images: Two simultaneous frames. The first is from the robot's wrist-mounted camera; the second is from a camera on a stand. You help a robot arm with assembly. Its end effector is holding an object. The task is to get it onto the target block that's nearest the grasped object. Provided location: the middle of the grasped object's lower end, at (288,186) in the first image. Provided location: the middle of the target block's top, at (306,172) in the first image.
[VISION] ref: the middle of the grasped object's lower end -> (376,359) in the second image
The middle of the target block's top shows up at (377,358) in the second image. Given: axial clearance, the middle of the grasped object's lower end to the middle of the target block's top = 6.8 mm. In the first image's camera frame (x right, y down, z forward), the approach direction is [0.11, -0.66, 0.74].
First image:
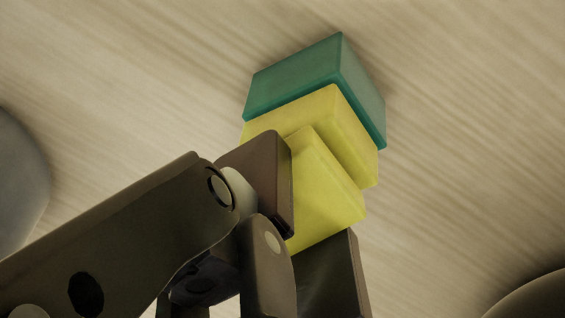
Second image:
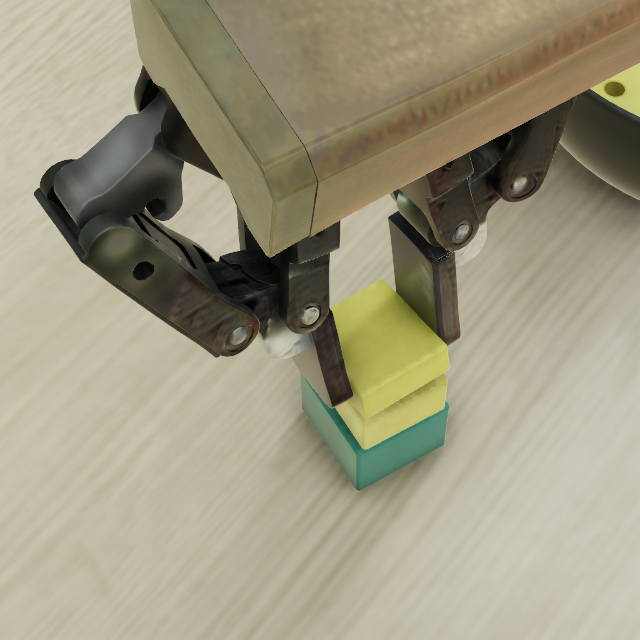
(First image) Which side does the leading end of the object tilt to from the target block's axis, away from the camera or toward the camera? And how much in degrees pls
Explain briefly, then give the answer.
Leading end at (288,186)
10 mm back along its center line: (288,209)
If it were straight, that would be at (284,213)
The difference has a component of 3.8 px toward the camera
At about 2.59 px/mm, that's 3.8 / 2.59 = 1.5 mm
Its tail end leans asin(1.5 / 10) = 9° that way, so its leading end points away from the camera
=> Away, 9 degrees
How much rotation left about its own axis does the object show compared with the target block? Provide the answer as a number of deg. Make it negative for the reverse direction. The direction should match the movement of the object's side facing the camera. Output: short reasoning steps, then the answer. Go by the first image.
Across its leading end, its midline runs from (241,212) to (337,159)
Matched to the target block, that would run from (240,211) to (338,161)
So it's rolled about 2° left
=> +2
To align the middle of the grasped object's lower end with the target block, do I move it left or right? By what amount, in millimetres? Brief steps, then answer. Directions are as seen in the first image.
Leading end at (288,186), target block at (306,172)
Gap along the axis ≈ 6.8 mm
Pushed straight on, it lands at (290,170)
Its miss has a component of 15.9 px left
Scale that way ≈ 3.49 px/mm
Offset = 15.9 / 3.49 = 4.6 mm
=> Right, 4.6 mm
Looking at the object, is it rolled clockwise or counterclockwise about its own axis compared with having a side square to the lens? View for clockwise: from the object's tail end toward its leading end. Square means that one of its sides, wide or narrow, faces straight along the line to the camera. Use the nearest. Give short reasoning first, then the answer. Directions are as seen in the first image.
Across its leading end, its midline runs from (241,212) to (337,159)
Square to the camera, that would run from (230,188) to (346,184)
So it's rolled about 32° counterclockwise
=> Counterclockwise
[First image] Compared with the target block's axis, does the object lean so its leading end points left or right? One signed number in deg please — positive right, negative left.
-6
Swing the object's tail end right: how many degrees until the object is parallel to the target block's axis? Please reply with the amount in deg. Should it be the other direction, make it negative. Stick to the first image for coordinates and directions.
-6
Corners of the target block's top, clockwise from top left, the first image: (232,158), (332,116), (380,185), (284,219)
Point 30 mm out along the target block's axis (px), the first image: (296,253)
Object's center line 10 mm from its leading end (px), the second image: (372,336)
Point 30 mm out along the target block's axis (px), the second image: (379,298)
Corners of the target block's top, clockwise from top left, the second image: (306,338), (389,297), (450,379), (364,424)
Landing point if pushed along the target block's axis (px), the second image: (376,372)
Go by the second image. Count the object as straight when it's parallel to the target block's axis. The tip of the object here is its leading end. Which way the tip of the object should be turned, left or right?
It should be turned to the left.
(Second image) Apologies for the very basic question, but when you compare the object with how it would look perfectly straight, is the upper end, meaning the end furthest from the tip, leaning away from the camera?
Yes
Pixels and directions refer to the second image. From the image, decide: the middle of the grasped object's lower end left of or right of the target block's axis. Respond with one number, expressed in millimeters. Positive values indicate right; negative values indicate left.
-0.2
